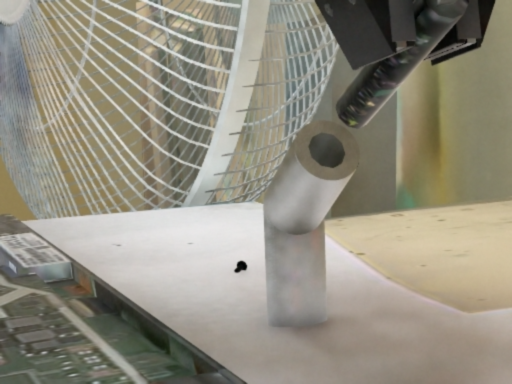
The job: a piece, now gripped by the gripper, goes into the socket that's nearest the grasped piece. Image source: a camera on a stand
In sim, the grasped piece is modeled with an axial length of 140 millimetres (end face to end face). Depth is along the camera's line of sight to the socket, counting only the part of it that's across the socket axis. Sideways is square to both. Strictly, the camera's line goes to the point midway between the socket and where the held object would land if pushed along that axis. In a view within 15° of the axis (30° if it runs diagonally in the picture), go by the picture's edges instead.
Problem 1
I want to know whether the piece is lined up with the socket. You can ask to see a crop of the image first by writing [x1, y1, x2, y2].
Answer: [210, 0, 410, 200]
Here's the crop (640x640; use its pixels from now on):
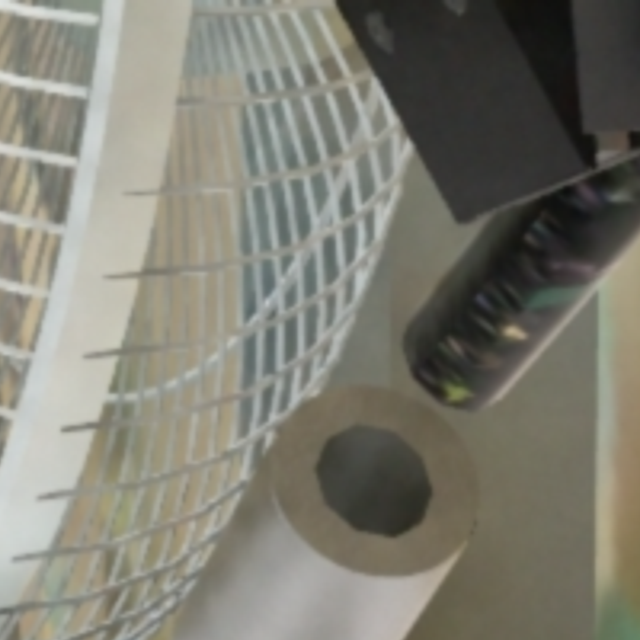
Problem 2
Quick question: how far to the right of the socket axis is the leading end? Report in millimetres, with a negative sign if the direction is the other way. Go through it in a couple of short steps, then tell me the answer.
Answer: Leading end at [455, 357], socket at [376, 480]
Gap along the axis ≈ 22.9 mm
Pushed straight in, it lands at [382, 477]
Its miss has a component of 4.0 px to the right
Scale that way ≈ 10.82 px/mm
Offset = 4.0 / 10.82 = 0.4 mm
Final answer: 0.4
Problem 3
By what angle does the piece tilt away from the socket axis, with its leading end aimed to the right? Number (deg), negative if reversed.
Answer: -4
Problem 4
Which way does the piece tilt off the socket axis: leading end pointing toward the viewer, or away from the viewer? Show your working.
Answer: If it were straight, the piece would be seen about 34° from end-on
It's seen about 29° from end-on
Its back end leans 34 - 29 = 5° toward the viewer, so its leading end points away from the viewer
Final answer: away
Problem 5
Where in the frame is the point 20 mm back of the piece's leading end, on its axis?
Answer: [530, 266]
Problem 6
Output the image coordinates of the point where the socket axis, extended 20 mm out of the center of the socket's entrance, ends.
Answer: [438, 376]
